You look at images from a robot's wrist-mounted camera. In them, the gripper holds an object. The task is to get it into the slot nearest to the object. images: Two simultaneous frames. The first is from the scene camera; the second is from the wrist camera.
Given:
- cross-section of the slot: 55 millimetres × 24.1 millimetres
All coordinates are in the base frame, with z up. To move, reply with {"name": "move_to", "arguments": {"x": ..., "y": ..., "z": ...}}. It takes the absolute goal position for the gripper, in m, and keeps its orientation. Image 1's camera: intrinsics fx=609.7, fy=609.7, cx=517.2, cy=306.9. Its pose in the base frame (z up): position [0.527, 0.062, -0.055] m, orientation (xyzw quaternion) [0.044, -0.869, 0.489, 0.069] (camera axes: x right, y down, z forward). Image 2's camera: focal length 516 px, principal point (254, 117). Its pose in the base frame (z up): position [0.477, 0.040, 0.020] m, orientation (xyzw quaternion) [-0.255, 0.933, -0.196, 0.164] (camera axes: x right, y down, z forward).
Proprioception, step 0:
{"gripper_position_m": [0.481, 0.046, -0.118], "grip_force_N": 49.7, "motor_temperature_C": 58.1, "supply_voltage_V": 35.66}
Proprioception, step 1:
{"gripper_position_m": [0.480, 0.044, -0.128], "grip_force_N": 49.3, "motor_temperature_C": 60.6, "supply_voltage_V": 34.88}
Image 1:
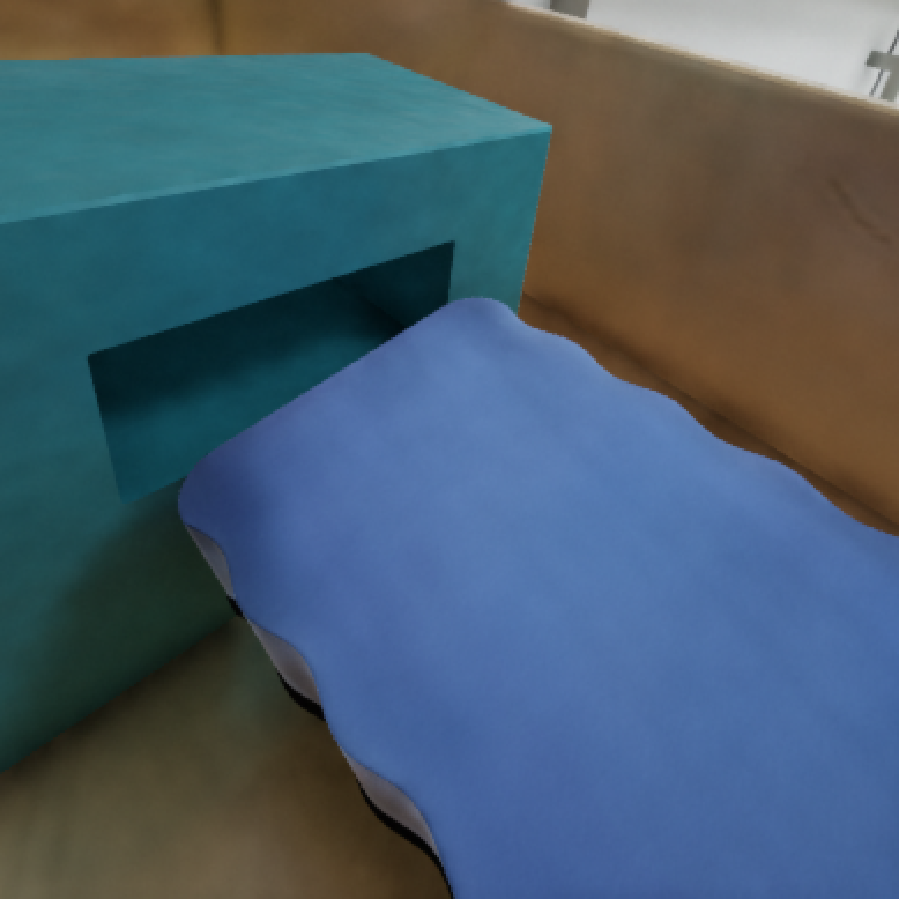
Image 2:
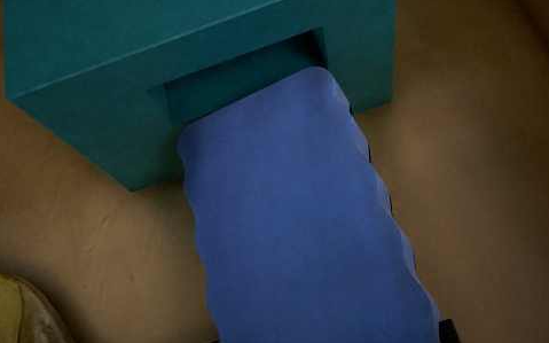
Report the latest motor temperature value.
60.6 C

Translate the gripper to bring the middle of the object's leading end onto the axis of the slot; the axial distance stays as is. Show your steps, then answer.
Now at [0.480, 0.044, -0.128]
Move by [0.001, 0.001, 0.008]
x: 0.480 + 0.001 = 0.481
y: 0.044 + 0.001 = 0.045
z: -0.128 + 0.008 = -0.120
So: {"name": "move_to", "arguments": {"x": 0.481, "y": 0.045, "z": -0.120}}

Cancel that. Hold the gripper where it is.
{"name": "move_to", "arguments": {"x": 0.480, "y": 0.044, "z": -0.128}}
